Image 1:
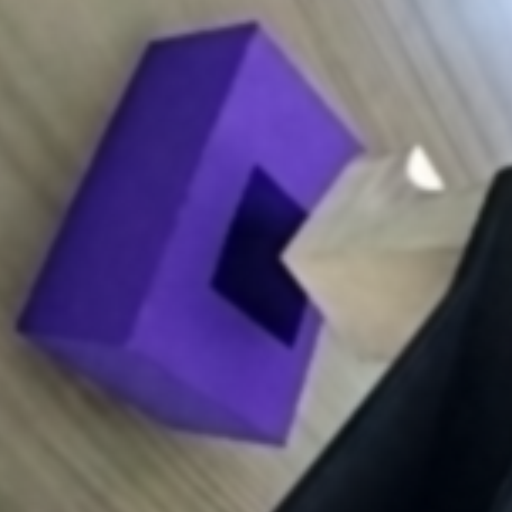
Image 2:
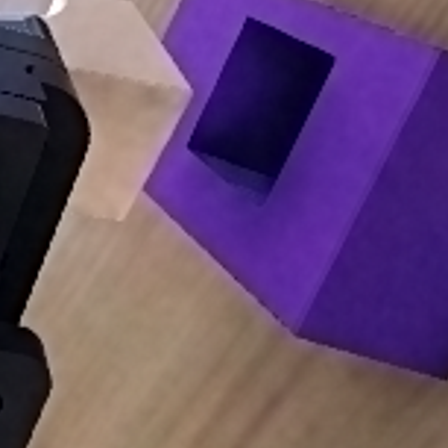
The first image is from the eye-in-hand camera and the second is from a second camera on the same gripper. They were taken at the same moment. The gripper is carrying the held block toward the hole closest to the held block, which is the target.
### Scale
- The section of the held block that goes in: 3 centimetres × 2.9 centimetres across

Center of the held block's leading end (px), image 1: (355, 259)
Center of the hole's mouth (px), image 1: (273, 257)
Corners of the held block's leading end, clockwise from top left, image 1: (353, 153), (421, 260), (357, 365), (276, 257)
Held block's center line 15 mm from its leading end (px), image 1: (416, 257)
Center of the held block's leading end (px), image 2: (132, 109)
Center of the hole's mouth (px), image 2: (254, 106)
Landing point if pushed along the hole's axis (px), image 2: (250, 151)
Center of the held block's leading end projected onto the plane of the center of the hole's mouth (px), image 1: (245, 260)
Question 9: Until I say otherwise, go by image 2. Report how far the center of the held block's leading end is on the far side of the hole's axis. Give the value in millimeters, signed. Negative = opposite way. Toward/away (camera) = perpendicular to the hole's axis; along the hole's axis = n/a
-4
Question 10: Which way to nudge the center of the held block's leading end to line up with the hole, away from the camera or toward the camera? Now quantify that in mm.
4 mm away
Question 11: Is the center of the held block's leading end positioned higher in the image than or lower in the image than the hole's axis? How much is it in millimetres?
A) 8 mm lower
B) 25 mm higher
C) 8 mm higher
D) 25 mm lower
A
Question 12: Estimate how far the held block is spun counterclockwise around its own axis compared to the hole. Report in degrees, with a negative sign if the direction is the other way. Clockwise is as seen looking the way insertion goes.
-17
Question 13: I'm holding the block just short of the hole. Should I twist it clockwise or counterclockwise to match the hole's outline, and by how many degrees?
Counterclockwise, 17 degrees.
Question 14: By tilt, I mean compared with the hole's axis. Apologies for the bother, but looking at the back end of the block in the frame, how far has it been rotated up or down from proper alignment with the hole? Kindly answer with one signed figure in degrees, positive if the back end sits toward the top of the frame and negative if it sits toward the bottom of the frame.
-8°
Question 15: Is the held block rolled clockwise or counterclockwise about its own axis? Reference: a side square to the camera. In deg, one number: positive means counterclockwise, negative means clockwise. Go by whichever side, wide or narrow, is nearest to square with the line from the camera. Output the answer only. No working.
-32
